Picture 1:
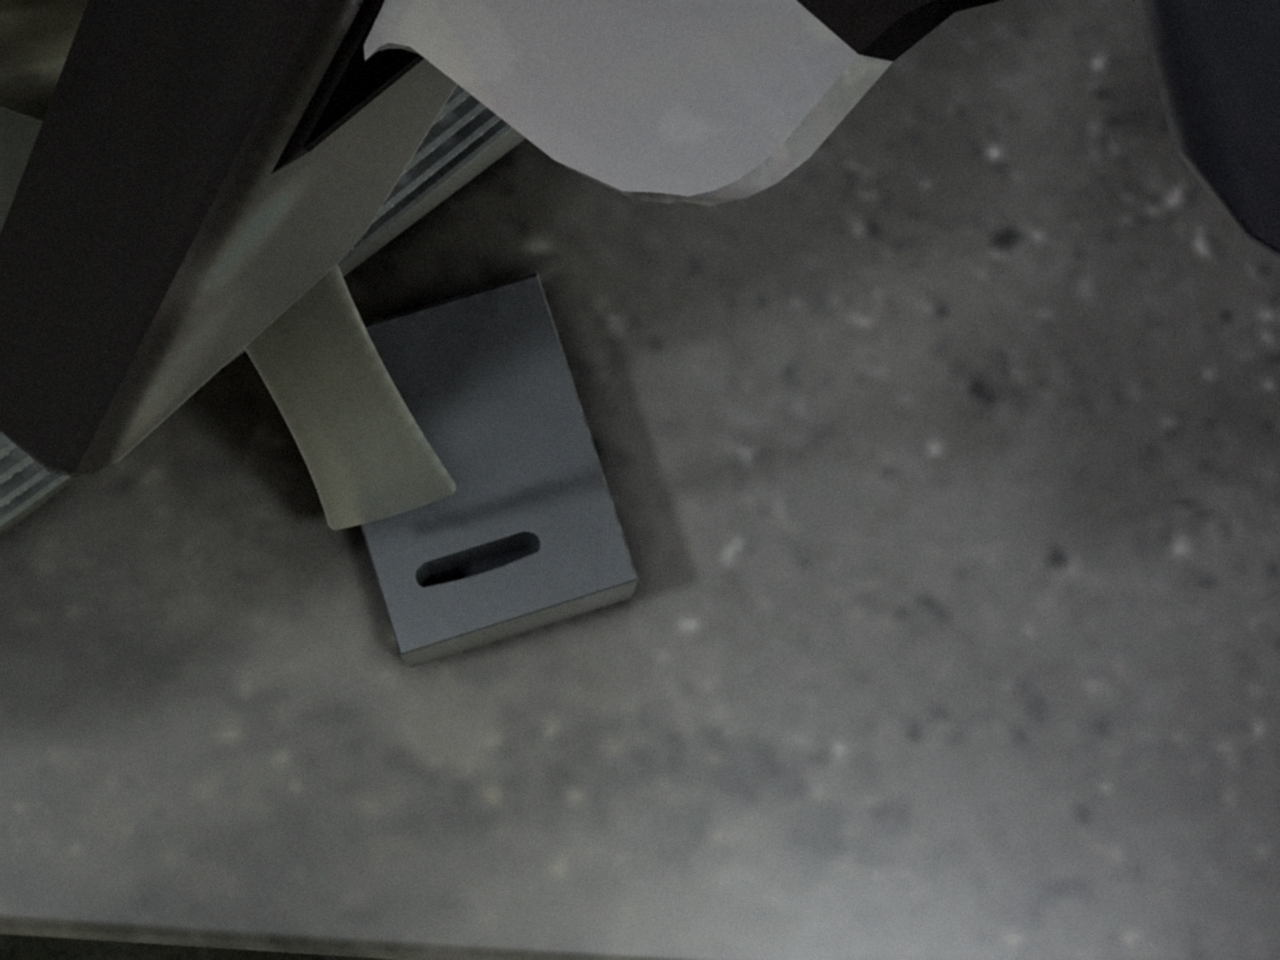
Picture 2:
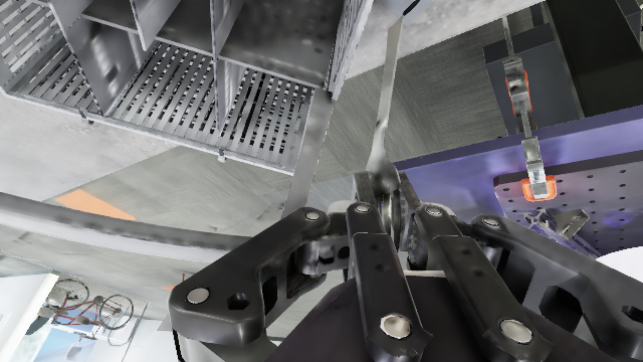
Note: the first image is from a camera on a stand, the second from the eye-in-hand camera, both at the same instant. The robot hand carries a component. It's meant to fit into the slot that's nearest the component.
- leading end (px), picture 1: [393, 506]
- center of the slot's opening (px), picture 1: [478, 559]
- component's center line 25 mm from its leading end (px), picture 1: [371, 469]
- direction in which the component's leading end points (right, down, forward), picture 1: [-0.05, 0.16, 0.99]
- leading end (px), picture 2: [395, 22]
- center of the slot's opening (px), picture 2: [411, 7]
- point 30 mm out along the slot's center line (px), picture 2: [409, 33]
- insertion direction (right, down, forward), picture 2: [0.17, -0.83, 0.54]
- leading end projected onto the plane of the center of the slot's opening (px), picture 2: [397, 9]
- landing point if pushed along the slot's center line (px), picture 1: [403, 529]
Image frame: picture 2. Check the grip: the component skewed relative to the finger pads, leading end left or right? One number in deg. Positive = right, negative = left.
7
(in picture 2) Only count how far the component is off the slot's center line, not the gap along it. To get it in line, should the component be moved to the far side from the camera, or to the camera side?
To the camera side, 1.3 mm.
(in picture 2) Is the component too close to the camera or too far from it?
Too far
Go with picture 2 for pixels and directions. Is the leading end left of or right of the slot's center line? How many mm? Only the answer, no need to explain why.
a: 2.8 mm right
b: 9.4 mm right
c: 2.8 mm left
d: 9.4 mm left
d
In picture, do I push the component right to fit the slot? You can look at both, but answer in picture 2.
Yes
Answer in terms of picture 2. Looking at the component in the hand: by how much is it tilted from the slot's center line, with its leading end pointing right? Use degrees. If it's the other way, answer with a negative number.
-1
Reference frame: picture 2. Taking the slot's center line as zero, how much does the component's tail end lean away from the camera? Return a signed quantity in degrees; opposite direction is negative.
1
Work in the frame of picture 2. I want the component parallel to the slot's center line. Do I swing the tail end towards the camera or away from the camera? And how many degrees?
1 deg towards
